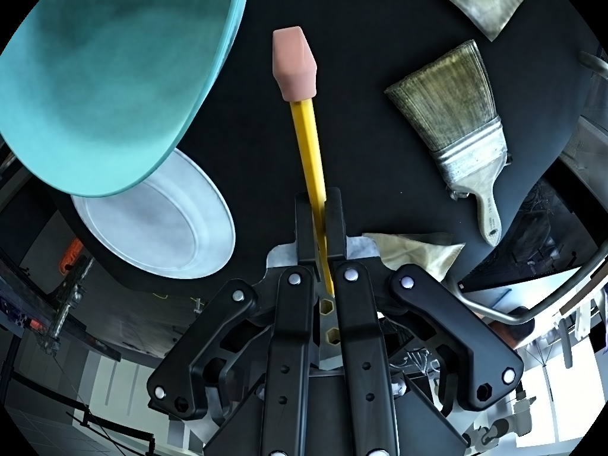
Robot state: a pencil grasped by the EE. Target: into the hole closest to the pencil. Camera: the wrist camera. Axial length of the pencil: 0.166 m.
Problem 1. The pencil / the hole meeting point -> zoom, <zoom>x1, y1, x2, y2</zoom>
<zoom>270, 250, 370, 350</zoom>
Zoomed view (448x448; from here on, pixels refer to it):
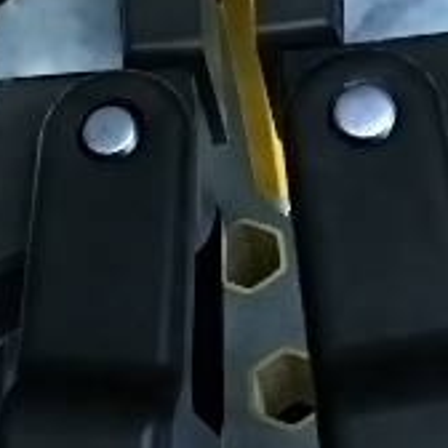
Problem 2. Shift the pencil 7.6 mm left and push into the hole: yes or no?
No. Swing the pencil's back end 3° farther from the camera, pivoting on its leading end. Then make that move, and push it straight in.
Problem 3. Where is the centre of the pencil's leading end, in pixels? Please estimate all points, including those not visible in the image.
(283, 214)
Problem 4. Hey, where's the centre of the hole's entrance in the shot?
(246, 255)
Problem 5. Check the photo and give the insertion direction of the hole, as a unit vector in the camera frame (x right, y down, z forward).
[0.18, 0.69, 0.70]
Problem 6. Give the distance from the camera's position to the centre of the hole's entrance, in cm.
19.0 cm
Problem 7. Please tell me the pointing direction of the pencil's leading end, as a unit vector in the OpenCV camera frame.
[0.16, 0.66, 0.73]
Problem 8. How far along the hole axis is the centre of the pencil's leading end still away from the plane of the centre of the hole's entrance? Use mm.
8.9 mm
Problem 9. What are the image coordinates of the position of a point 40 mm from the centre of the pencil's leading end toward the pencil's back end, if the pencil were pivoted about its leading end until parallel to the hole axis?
(257, 81)
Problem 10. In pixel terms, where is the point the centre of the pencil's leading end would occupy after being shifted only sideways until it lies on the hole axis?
(240, 233)
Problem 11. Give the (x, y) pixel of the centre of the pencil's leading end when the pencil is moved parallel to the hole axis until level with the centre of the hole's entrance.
(287, 237)
